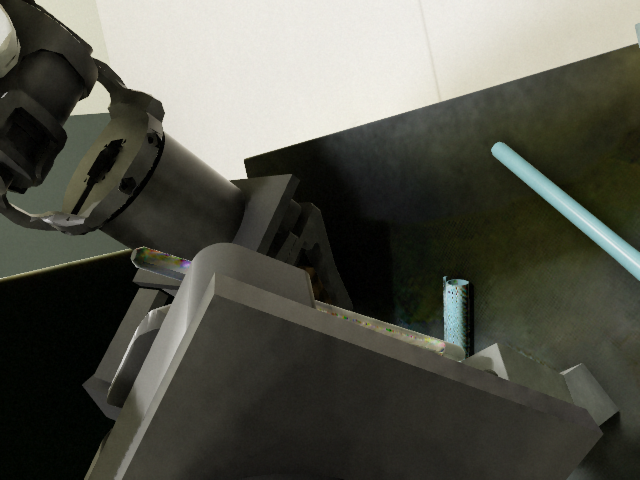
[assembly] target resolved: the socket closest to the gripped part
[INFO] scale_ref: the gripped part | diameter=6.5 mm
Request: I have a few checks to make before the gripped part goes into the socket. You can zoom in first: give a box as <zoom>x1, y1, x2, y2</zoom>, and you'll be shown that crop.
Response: <zoom>410, 320, 530, 440</zoom>
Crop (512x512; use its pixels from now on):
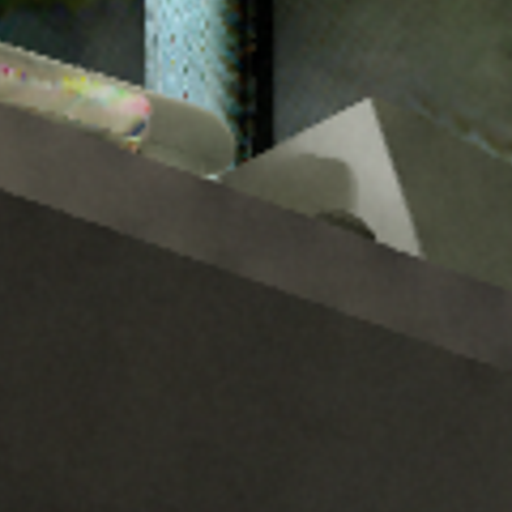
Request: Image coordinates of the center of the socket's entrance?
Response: [330, 266]
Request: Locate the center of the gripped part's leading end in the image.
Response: [215, 150]
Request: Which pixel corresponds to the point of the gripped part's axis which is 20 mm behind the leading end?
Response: [62, 103]
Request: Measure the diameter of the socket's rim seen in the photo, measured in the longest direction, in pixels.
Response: 114 px
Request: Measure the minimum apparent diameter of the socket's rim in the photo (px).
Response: 96 px
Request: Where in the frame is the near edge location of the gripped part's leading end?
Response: [238, 160]
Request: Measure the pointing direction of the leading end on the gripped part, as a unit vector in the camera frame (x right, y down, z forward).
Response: [0.77, 0.29, 0.57]
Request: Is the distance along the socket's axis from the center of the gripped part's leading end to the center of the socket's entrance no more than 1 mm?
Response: no
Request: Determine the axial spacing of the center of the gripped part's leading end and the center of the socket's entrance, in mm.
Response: 19 mm
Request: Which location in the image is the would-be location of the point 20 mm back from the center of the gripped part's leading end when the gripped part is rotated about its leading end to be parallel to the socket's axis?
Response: [79, 89]
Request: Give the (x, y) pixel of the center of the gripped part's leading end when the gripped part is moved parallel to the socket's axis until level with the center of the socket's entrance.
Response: [332, 202]
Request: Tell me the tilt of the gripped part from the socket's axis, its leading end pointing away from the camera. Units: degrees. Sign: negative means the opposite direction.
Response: -3.7
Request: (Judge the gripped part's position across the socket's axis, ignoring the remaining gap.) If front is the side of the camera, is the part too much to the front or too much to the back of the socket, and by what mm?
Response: Too much to the back, 2 mm.
